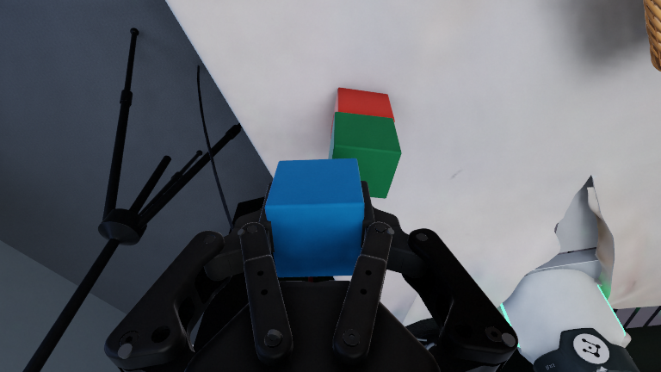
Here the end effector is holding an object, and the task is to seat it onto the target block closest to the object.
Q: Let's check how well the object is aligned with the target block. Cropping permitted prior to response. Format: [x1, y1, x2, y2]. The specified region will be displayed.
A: [160, 0, 470, 310]
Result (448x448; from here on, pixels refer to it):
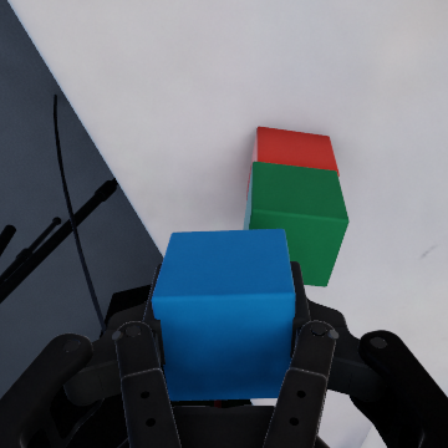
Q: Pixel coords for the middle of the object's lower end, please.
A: (231, 278)
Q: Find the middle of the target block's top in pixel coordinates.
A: (292, 252)
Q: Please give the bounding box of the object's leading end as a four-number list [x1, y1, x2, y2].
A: [170, 227, 285, 323]
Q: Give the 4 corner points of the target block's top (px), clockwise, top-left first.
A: (252, 210), (350, 220), (327, 288), (241, 280)
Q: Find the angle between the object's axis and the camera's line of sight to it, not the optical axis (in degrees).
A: 33
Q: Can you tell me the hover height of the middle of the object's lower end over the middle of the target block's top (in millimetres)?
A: 35.6
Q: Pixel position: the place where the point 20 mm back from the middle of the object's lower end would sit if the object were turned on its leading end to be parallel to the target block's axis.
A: (229, 311)
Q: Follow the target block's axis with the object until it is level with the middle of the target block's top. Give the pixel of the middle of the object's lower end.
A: (233, 230)
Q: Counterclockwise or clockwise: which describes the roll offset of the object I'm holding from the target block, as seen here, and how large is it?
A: Counterclockwise, 9°.
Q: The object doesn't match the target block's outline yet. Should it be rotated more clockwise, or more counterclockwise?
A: It should be rotated more clockwise.
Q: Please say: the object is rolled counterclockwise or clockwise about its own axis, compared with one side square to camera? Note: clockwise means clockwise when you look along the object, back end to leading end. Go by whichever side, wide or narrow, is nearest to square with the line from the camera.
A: Counterclockwise
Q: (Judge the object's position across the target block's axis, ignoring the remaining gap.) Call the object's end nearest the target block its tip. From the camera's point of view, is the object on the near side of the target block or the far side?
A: The near side.
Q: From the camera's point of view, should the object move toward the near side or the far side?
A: Toward the far side.
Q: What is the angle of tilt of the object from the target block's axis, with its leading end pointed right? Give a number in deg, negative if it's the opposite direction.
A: -1
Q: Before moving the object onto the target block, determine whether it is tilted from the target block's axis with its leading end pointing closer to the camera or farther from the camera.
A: Farther
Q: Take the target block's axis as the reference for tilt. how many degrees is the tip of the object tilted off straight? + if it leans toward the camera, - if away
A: -11°
